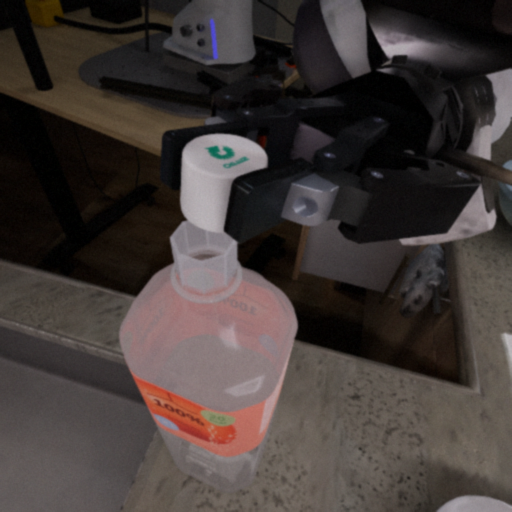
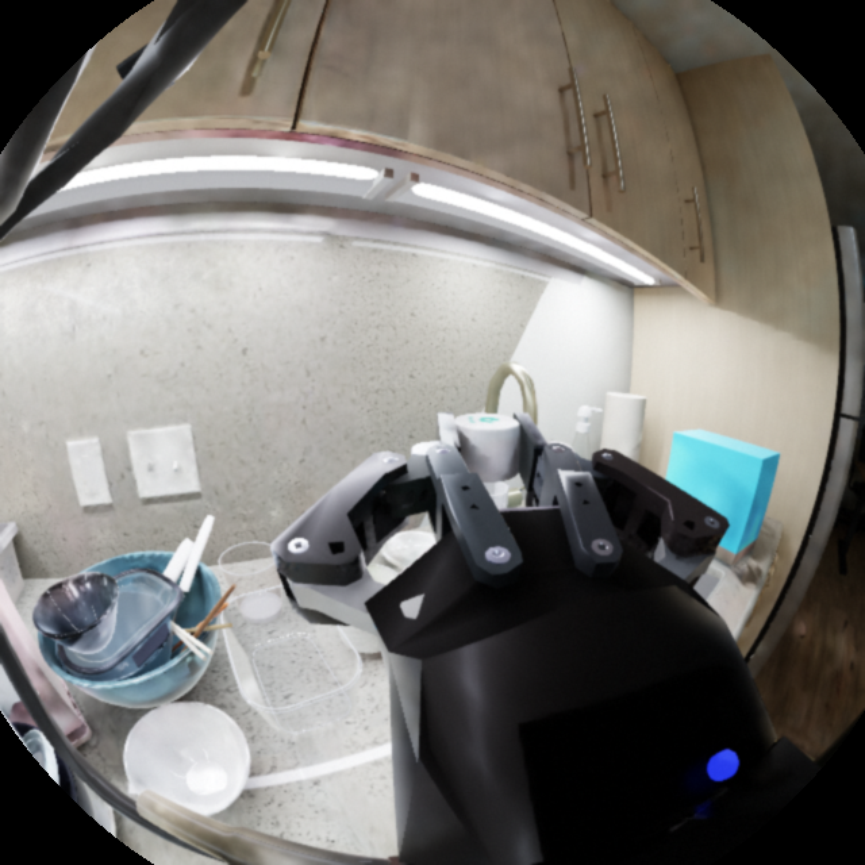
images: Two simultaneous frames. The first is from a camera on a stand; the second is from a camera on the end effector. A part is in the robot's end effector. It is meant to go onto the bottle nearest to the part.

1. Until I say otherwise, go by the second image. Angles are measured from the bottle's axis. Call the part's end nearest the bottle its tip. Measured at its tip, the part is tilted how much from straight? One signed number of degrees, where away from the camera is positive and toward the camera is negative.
+4°

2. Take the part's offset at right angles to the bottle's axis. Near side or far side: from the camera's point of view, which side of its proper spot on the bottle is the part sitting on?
Near side
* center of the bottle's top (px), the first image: [203, 237]
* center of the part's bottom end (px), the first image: [223, 205]
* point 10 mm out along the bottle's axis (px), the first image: [202, 219]
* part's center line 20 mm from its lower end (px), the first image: [225, 160]
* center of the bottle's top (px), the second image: [483, 486]
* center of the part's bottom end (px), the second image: [484, 468]
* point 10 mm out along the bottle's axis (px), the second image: [484, 467]
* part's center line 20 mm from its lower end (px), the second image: [486, 427]
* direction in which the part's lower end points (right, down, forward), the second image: [-0.01, 0.96, 0.29]
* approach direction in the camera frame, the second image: [-0.02, 0.97, 0.22]
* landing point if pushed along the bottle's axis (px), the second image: [482, 493]
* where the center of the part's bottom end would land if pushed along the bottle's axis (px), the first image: [223, 229]

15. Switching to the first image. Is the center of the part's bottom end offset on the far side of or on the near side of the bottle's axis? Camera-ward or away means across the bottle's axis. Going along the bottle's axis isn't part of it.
far side

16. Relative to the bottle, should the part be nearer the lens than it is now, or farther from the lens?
Nearer

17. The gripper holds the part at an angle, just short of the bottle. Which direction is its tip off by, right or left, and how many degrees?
Left, 3 degrees

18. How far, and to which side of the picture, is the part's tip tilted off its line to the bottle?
3° to the left
